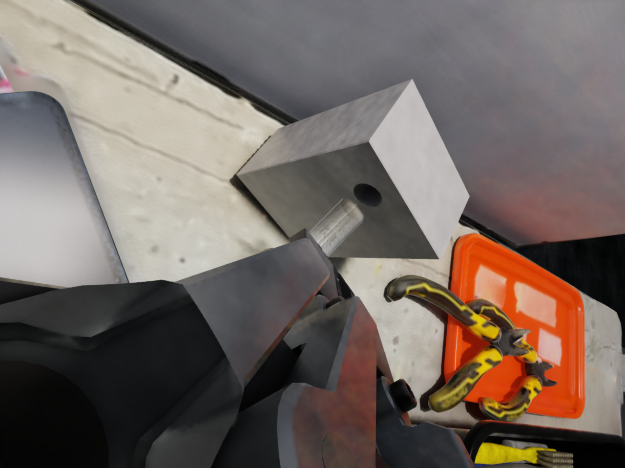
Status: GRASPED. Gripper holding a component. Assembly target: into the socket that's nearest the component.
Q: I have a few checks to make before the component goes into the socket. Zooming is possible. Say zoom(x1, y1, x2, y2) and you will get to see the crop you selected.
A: zoom(290, 160, 400, 270)
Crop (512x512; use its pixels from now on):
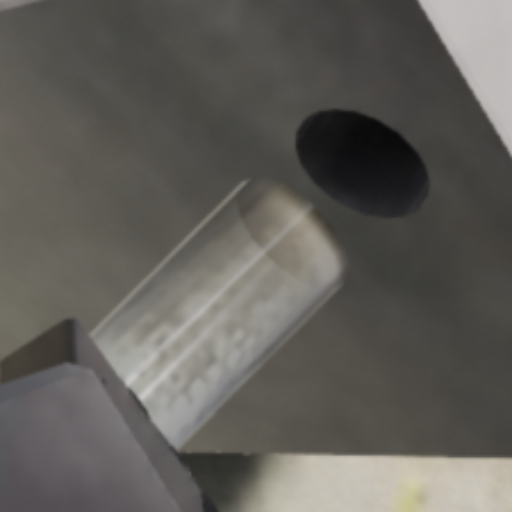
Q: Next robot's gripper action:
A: Tilt the component's back end 11° right and 6° to the near side, pivoting on its leading end. Shift the component 1.6 mm right. Then push it straight in.
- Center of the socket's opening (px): (361, 164)
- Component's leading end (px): (291, 233)
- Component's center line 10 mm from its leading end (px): (207, 318)
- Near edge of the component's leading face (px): (310, 202)
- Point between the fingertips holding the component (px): (85, 408)
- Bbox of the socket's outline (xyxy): [296, 109, 429, 218]
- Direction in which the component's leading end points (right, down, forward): [0.66, -0.65, 0.38]
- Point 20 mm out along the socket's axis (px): (244, 349)
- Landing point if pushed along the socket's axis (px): (345, 150)
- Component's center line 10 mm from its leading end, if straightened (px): (230, 328)
